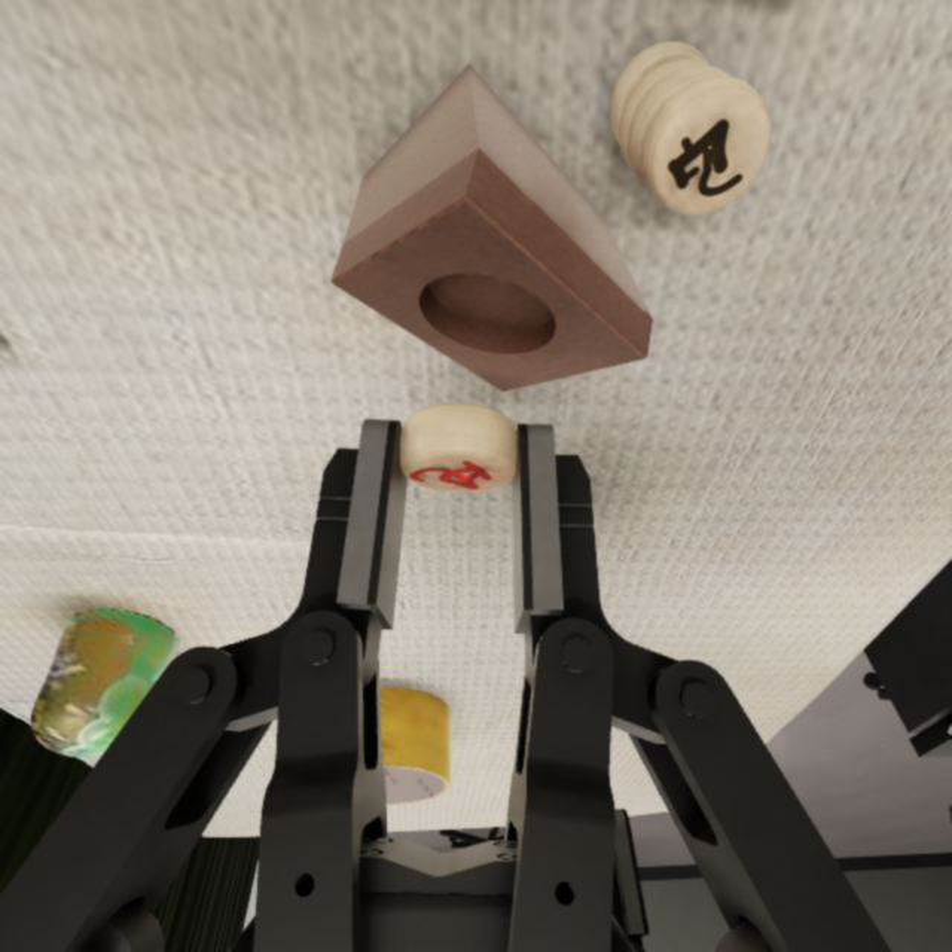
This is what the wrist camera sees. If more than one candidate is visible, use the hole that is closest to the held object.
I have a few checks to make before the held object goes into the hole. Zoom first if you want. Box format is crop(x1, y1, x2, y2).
crop(330, 250, 630, 550)
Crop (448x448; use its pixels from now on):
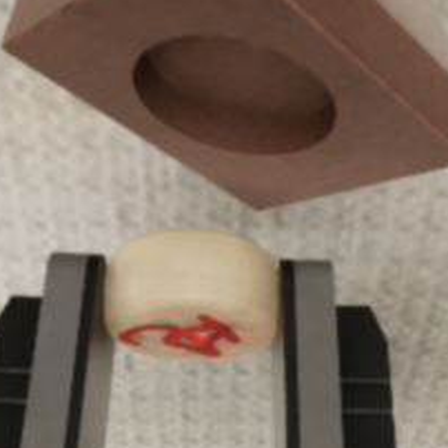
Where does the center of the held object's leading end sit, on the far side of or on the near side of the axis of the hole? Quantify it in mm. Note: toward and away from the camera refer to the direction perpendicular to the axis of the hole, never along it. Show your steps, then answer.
Leading end at [193, 263], hole at [233, 101]
Gap along the axis ≈ 24.8 mm
Pushed straight in, it lands at [230, 111]
Its miss has a component of 10.4 px to the far side
Scale that way ≈ 3.53 px/mm
Offset = 10.4 / 3.53 = 2.9 mm
So: far side, 2.9 mm
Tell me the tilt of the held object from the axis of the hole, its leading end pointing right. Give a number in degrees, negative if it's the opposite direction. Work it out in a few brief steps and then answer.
Leading end at [193, 263]
10 mm back along its center line: [191, 328]
If it were straight, that would be at [177, 328]
The difference has a component of 12.9 px right
At about 7.22 px/mm, that's 12.9 / 7.22 = 1.8 mm
Its tail end leans asin(1.8 / 10) = 10° that way, so its leading end points left
So: -10
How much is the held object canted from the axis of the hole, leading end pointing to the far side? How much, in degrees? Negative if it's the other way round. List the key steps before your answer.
Leading end at [193, 263]
10 mm back along its center line: [191, 328]
If it were straight, that would be at [177, 328]
The difference has a component of 2.2 px to the near side
At about 1.93 px/mm, that's 2.2 / 1.93 = 1.1 mm
Its tail end leans asin(1.1 / 10) = 6° that way, so its leading end points to the far side
So: 6
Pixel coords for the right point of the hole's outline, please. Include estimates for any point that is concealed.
[333, 127]
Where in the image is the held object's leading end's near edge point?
[201, 223]
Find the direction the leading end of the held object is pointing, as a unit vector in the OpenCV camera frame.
[0.03, -0.93, 0.36]
